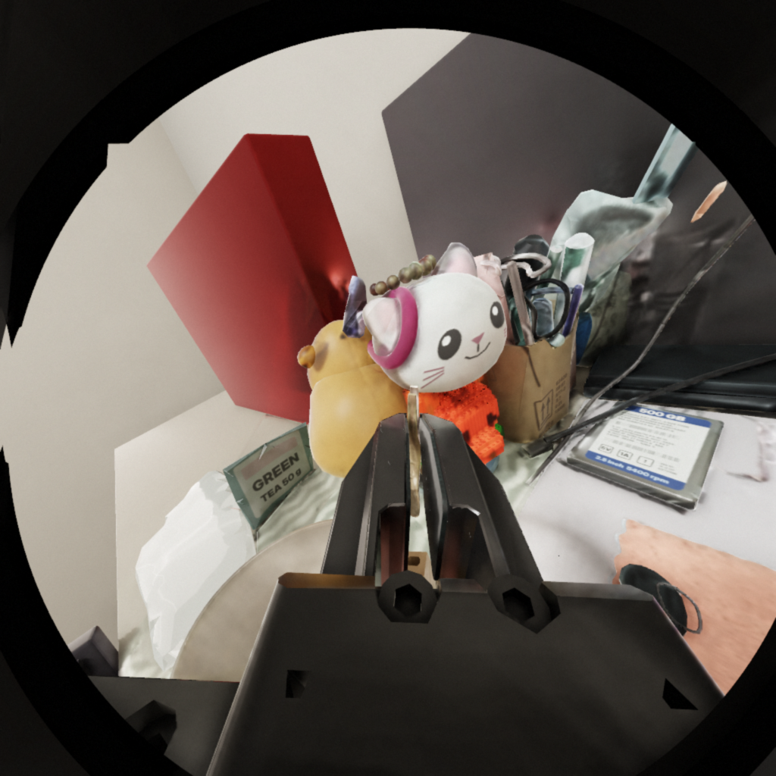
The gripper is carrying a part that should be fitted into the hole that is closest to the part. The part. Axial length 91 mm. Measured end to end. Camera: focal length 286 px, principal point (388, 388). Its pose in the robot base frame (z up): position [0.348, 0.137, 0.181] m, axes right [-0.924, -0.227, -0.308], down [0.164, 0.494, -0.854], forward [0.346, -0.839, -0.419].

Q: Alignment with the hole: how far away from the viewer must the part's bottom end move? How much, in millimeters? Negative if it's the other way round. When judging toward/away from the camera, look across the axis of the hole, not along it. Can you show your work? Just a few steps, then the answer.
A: Bottom at (414, 515), hole at (413, 561)
Gap along the axis ≈ 28.6 mm
Pushed straight in, it lands at (427, 547)
Its miss has a component of 5.3 px away from the viewer
Scale that way ≈ 1.62 px/mm
Offset = 5.3 / 1.62 = 3.3 mm
So: -3.3
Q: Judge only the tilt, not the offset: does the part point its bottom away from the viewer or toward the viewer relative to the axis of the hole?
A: Away
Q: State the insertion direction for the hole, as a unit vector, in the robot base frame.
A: [0.00, 0.00, -1.00]
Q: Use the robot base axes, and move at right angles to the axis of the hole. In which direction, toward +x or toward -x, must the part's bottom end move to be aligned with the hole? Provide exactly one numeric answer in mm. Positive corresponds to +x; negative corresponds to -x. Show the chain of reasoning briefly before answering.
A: Move to the right ≈ -10.3 mm, along [-0.86, -0.50, 0.00]
Move away from the viewer ≈ -3.2 mm, along [0.50, -0.86, 0.00]
x: -10.3 × -0.86 + -3.2 × 0.5 = 7.3 mm
So: 7.3
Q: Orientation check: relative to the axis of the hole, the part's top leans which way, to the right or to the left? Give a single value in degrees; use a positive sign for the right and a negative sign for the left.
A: 9
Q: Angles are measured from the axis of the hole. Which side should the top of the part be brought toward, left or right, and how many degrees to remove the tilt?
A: Left, 9°
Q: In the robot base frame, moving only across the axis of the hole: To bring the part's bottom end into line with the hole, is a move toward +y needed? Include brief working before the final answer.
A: Move to the right ≈ -10.3 mm, along [-0.86, -0.50, 0.00]
Move away from the viewer ≈ -3.2 mm, along [0.50, -0.86, 0.00]
y: -10.3 × -0.5 + -3.2 × -0.86 = 7.9 mm
So: Yes
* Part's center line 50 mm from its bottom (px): (414, 461)
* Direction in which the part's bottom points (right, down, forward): [0.06, 0.76, 0.65]
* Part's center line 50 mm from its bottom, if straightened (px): (385, 445)
